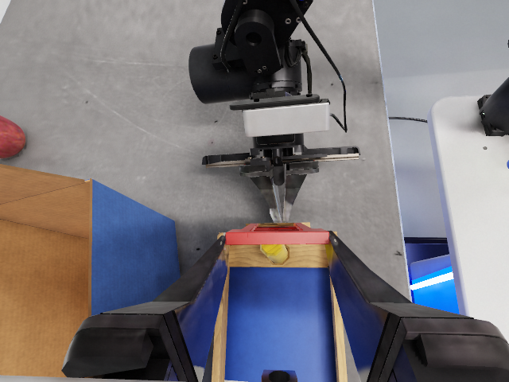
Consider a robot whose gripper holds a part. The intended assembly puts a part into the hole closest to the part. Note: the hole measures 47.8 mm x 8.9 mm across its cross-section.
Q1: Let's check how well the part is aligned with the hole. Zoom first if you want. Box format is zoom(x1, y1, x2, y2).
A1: zoom(200, 110, 350, 260)
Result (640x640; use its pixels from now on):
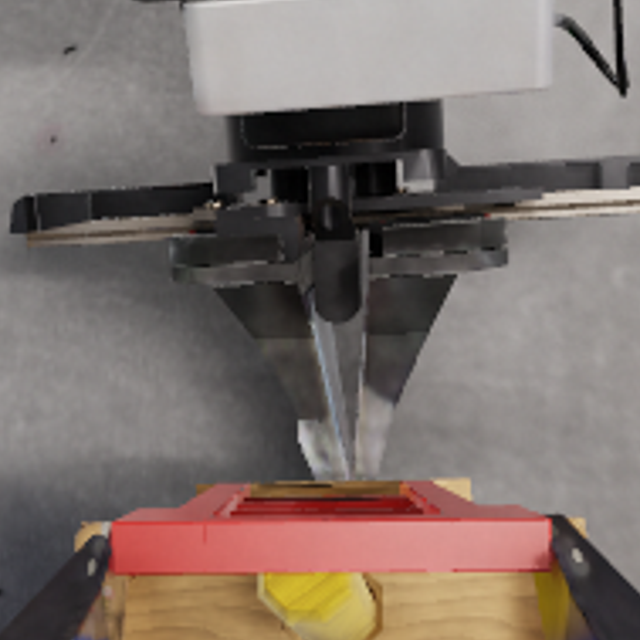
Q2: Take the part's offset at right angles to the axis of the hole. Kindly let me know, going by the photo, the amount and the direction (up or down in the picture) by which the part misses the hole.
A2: Up, 2 mm
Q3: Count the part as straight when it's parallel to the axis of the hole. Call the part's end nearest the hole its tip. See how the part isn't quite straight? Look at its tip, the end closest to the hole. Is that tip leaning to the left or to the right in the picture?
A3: Left
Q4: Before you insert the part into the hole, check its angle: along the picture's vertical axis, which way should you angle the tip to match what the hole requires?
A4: Down
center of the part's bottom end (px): (324, 497)
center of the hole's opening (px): (330, 512)
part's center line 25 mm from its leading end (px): (325, 505)
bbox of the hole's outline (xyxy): [220, 487, 443, 535]
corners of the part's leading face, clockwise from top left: (224, 487), (425, 484), (426, 507), (224, 509)
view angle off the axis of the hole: 12°
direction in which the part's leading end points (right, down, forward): [0.07, 0.06, 1.00]
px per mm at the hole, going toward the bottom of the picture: 4.4
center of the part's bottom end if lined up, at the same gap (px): (327, 504)
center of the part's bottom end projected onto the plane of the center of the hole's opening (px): (328, 504)
